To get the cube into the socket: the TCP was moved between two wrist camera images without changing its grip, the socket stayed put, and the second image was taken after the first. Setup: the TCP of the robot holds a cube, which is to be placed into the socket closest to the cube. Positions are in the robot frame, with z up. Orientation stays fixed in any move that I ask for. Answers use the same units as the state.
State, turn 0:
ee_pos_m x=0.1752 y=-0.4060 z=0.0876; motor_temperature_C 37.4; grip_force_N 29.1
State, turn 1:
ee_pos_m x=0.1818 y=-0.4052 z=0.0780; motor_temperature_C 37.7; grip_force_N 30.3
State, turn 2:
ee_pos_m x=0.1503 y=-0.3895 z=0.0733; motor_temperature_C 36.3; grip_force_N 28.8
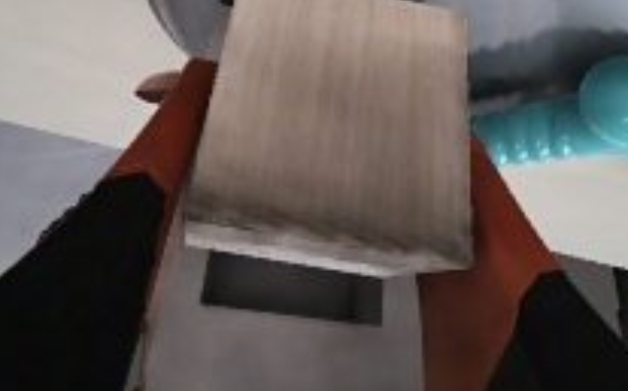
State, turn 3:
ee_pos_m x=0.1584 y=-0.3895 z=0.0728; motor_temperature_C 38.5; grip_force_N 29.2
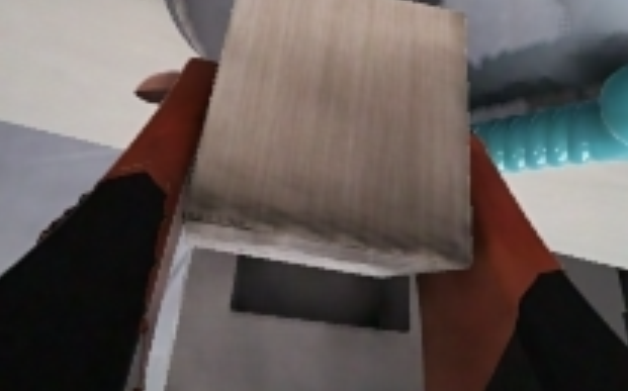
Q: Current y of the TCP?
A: -0.3895 m
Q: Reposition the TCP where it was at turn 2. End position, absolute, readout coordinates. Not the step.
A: x=0.1503 y=-0.3895 z=0.0733
